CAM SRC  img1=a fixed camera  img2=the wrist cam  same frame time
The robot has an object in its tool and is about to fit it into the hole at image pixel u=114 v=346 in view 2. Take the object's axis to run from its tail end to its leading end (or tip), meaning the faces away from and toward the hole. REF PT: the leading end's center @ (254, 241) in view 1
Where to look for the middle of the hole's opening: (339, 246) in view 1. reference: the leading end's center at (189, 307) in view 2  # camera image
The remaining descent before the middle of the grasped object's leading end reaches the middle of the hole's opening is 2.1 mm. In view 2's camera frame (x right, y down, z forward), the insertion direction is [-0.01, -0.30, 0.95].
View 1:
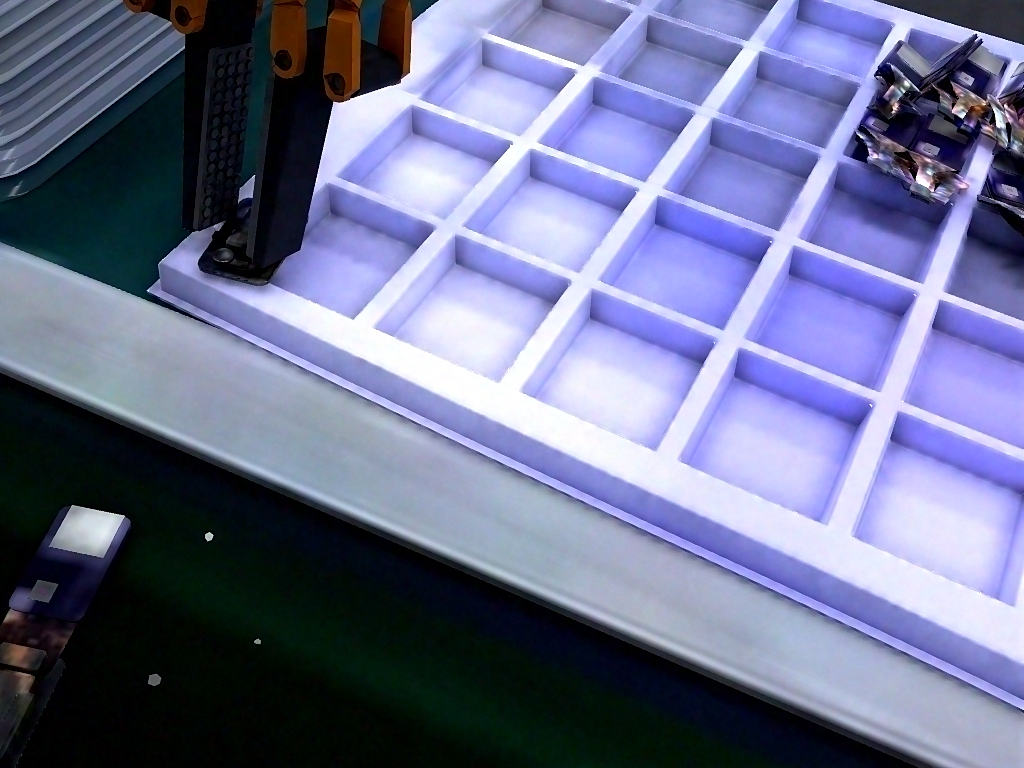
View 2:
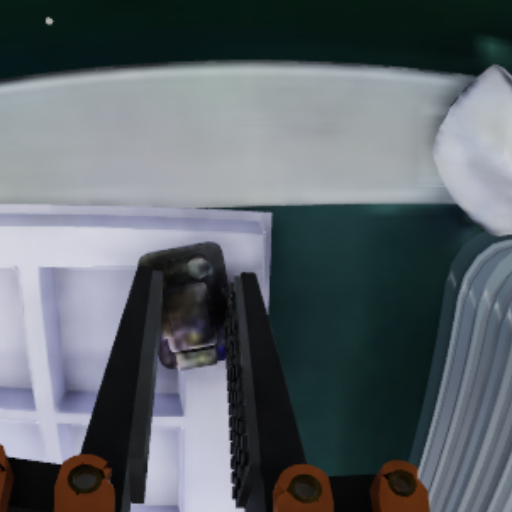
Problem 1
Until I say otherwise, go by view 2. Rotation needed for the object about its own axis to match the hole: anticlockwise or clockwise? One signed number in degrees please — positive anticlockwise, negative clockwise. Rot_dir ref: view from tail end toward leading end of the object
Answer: -12
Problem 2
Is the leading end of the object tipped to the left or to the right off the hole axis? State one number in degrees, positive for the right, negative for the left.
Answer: 1
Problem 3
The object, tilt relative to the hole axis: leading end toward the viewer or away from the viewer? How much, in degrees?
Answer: Away, 1 degree
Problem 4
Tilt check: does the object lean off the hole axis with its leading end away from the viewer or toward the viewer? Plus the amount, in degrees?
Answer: Away, 1 degree
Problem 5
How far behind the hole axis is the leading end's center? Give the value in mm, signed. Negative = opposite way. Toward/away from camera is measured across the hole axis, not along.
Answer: -18.4
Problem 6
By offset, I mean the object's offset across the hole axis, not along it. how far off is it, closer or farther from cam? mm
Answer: closer, 18.4 mm
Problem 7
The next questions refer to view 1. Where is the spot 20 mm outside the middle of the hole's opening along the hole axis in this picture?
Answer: (336, 201)
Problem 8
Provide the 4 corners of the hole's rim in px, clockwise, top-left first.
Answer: (235, 267), (327, 182), (437, 226), (353, 319)
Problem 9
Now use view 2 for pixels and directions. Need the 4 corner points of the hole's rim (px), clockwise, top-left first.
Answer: (38, 266), (186, 267), (184, 416), (54, 412)
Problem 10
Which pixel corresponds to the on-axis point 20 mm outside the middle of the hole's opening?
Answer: (106, 377)
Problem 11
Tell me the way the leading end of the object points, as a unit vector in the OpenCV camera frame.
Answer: [0.00, -0.28, 0.96]
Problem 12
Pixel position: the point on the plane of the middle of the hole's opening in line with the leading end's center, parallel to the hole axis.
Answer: (189, 305)
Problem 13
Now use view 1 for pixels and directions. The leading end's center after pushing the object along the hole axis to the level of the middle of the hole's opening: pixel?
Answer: (255, 246)
